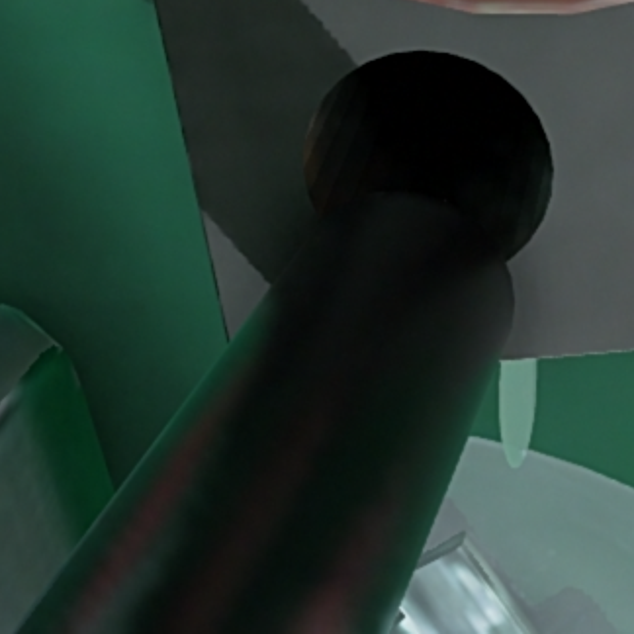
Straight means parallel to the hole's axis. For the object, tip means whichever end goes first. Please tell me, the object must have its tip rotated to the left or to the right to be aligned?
To the left.
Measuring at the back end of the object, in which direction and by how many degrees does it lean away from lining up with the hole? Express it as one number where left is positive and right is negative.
+4°
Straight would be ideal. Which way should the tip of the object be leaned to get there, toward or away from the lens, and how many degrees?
Toward the lens, 6°
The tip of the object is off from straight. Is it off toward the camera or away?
away
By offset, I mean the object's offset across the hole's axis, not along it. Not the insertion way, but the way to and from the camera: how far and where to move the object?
10.7 mm closer to the camera
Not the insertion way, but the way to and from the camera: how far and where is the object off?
10.7 mm too far from the camera
